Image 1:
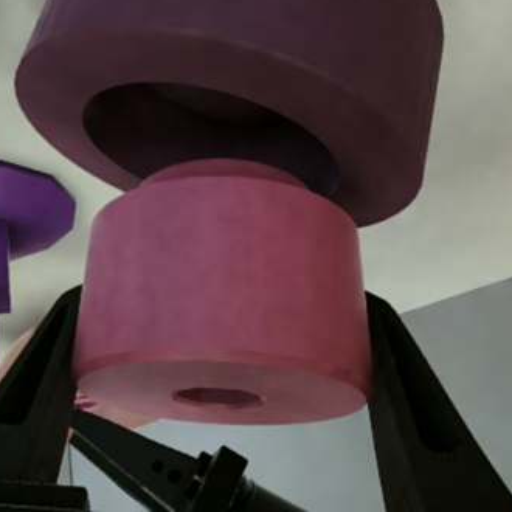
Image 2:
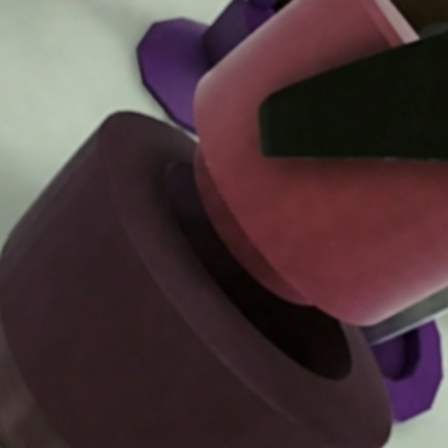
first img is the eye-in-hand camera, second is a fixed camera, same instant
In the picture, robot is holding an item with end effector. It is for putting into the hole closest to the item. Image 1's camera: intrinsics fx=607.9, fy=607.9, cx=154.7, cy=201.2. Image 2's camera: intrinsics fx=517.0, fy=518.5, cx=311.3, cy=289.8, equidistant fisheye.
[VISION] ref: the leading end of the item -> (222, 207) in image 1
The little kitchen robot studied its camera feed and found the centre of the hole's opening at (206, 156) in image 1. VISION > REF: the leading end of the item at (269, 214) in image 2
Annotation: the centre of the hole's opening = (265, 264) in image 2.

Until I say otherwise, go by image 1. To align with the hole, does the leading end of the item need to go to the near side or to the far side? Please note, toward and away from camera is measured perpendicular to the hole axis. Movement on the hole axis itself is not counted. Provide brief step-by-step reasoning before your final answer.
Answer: Image 1: leading end at (222, 207), hole at (206, 156)
Image 2: leading end at (269, 214), hole at (265, 264)
Let g be the gap along the axis, d the offset away from image 1's camera, and s the offset to the right in image 1
s ≈ 8.6 mm
In image 1 it looks 13.2 mm out along the axis: 0.91 g + 0.41 d - 0.01 s = 13.2
In image 2 it looks -9.6 mm across the axis (down is positive): -0.95 d - 0.31 s = -9.6
Solving: g = 11.3 mm, d = 7.3 mm
Answer: Near side
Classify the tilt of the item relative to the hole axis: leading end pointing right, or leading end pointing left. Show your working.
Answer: Leading end at (222, 207)
50 mm back along its center line: (218, 375)
If it were straight, that would be at (177, 373)
The difference has a component of 38.5 px right
At about 3.78 px/mm, that's 38.5 / 3.78 = 10.2 mm
Its rear end leans asin(10.2 / 50) = 12° that way, so its leading end points left
Answer: Left
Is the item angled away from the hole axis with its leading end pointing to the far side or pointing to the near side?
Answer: Far side
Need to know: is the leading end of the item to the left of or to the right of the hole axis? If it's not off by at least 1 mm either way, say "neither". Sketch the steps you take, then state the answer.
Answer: Leading end at (222, 207), hole at (206, 156)
Gap along the axis ≈ 11.3 mm
Pushed straight in, it lands at (231, 173)
Its miss has a component of 28.6 px right
Scale that way ≈ 3.33 px/mm
Offset = 28.6 / 3.33 = 8.6 mm
Answer: Right
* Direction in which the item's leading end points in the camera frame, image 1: [0.07, -0.87, 0.49]
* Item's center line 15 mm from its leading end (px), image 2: (313, 183)
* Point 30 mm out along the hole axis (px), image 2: (348, 196)
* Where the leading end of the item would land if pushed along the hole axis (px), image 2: (238, 241)
